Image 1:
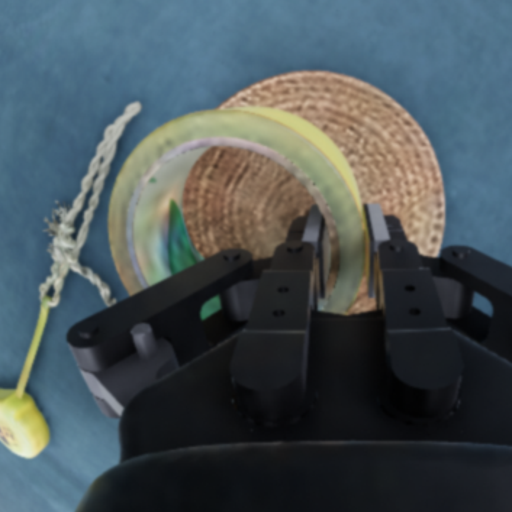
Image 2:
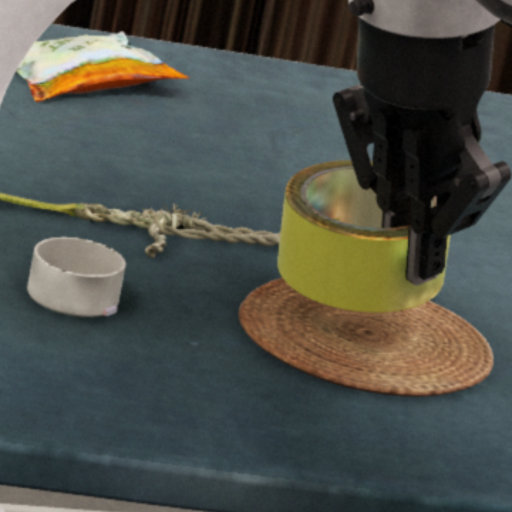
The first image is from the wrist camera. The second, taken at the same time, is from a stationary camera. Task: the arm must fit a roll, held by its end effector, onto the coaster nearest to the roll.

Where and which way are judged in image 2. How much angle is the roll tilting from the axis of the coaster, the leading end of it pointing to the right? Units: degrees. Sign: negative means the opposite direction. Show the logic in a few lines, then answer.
Leading end at (360, 271)
50 mm back along its center line: (369, 197)
If it were straight, that would be at (378, 195)
The difference has a component of 7.4 px to the left
At about 1.69 px/mm, that's 7.4 / 1.69 = 4.4 mm
Its rear end leans asin(4.4 / 50) = 5° that way, so its leading end points to the right
Final answer: 5

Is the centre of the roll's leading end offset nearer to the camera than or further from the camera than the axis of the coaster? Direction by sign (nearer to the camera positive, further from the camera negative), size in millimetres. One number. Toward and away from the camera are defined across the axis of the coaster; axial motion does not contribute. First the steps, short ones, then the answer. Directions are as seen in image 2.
Leading end at (360, 271), coaster at (366, 330)
Gap along the axis ≈ 29.6 mm
Pushed straight on, it lands at (350, 315)
Its miss has a component of 10.8 px further from the camera
Scale that way ≈ 0.65 px/mm
Offset = 10.8 / 0.65 = 16.6 mm
Final answer: -16.6

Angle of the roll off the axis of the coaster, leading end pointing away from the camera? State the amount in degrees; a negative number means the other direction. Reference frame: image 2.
7

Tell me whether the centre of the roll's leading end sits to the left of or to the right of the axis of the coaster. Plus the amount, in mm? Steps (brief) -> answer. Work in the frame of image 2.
Leading end at (360, 271), coaster at (366, 330)
Gap along the axis ≈ 29.6 mm
Pushed straight on, it lands at (350, 315)
Its miss has a component of 19.0 px to the left
Scale that way ≈ 1.66 px/mm
Offset = 19.0 / 1.66 = 11.4 mm
Final answer: left, 11.4 mm
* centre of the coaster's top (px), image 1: (304, 212)
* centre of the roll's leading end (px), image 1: (255, 212)
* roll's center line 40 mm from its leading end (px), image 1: (232, 242)
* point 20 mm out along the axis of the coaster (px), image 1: (299, 218)
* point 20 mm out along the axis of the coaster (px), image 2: (373, 300)
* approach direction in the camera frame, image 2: [-0.19, 0.90, 0.40]
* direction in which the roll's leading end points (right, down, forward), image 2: [-0.09, 0.87, 0.49]
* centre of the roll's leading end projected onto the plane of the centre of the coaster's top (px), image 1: (268, 205)

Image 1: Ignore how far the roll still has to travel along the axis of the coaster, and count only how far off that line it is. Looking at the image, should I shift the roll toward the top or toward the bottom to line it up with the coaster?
Shift it toward the bottom of the image.

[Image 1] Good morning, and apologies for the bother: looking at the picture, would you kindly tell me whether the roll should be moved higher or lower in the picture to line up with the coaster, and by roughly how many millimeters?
Lower, by 3.6 mm
